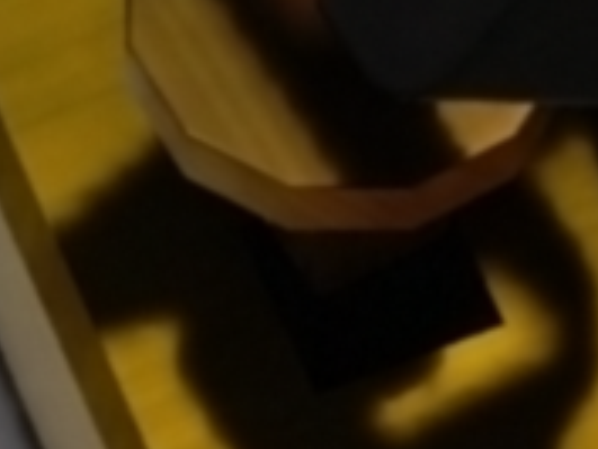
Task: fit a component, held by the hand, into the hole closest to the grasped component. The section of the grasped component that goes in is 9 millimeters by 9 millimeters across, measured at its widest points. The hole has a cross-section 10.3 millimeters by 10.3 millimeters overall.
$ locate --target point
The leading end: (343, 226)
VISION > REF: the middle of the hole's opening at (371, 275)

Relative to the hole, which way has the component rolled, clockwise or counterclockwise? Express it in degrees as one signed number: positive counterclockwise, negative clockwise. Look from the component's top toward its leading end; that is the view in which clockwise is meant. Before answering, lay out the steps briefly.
Across its leading end, its midline runs from (283, 256) to (402, 195)
Matched to the hole, that would run from (279, 249) to (407, 203)
So it's rolled about 8° counterclockwise
Final answer: 8

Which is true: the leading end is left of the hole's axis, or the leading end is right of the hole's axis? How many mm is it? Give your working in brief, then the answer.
Leading end at (343, 226), hole at (371, 275)
Gap along the axis ≈ 0.8 mm
Pushed straight in, it lands at (343, 232)
Its miss has a component of 28.2 px left
Scale that way ≈ 17.28 px/mm
Offset = 28.2 / 17.28 = 1.6 mm
Final answer: 1.6 mm left

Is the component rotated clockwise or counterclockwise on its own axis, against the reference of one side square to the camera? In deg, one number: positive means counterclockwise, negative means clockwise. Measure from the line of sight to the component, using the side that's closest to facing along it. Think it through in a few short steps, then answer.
Across its leading end, its midline runs from (283, 256) to (402, 195)
Square to the camera, that would run from (274, 224) to (412, 228)
So it's rolled about 32° counterclockwise
Final answer: 32

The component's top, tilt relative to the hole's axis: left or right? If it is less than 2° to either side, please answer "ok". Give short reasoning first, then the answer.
Leading end at (343, 226)
10 mm back along its center line: (345, 143)
If it were straight, that would be at (342, 144)
The difference has a component of 2.8 px right
At about 17.78 px/mm, that's 2.8 / 17.78 = 0.2 mm
Its top leans asin(0.2 / 10) = 1° that way, so its leading end points left
Final answer: ok

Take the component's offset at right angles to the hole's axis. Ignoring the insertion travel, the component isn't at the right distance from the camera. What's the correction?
Bring it closer to the camera.
